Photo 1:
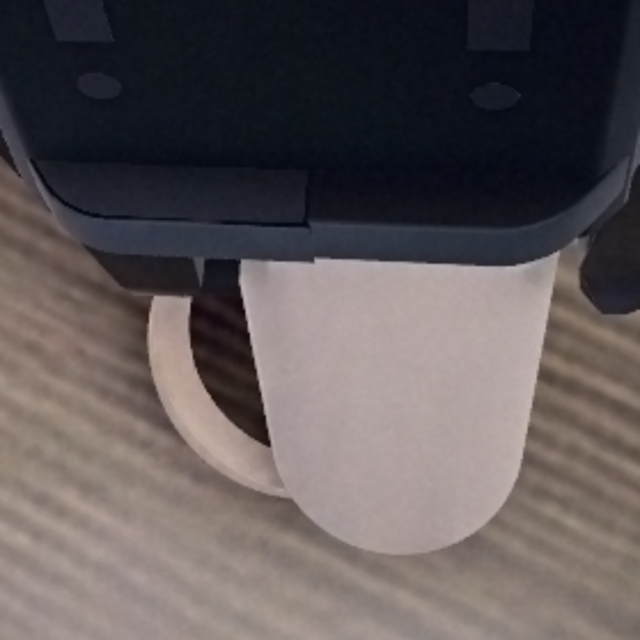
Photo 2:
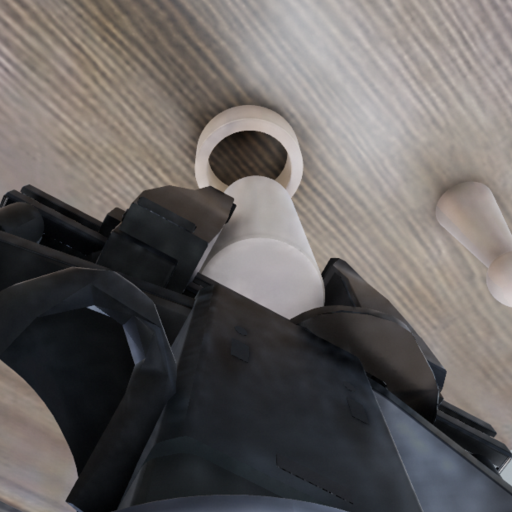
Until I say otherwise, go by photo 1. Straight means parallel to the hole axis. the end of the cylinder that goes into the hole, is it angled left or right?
right

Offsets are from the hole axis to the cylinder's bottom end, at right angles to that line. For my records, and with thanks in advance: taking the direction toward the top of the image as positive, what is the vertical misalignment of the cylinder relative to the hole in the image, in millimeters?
-13.1 mm

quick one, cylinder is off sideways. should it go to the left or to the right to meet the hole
to the left

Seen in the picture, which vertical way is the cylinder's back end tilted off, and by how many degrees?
Up, 16.1°

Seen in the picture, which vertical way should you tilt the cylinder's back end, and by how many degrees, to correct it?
Down, 16.1°
